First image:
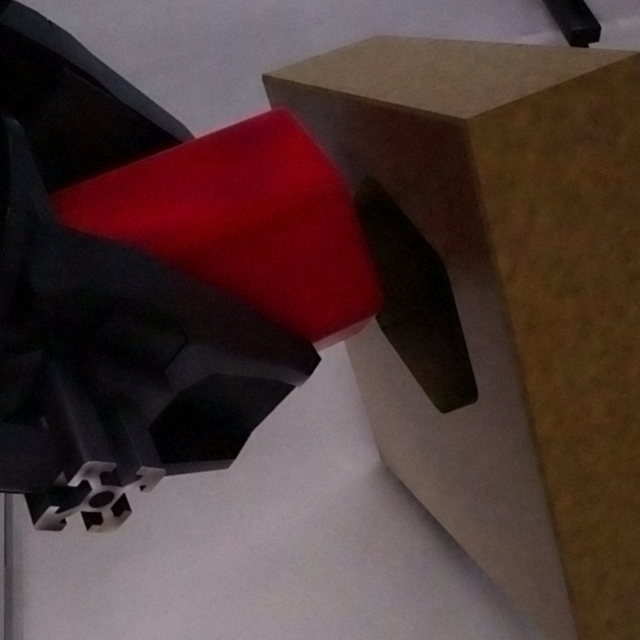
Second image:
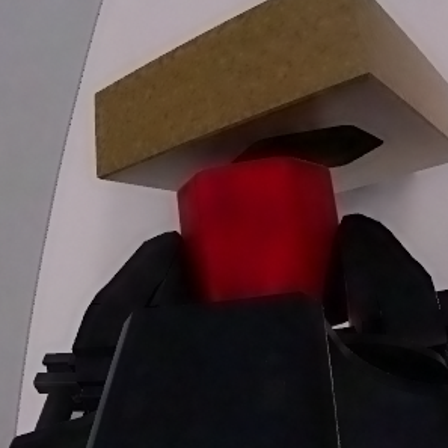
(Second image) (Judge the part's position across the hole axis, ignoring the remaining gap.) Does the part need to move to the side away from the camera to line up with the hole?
Yes
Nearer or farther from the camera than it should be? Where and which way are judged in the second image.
nearer
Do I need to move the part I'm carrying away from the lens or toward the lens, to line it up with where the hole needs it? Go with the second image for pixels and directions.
I need to move it away from the lens.
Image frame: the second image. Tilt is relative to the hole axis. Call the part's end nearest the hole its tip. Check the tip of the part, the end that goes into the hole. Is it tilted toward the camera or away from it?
Toward the camera
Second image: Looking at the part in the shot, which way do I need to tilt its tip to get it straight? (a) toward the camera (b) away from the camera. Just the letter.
b
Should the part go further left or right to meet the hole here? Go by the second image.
right
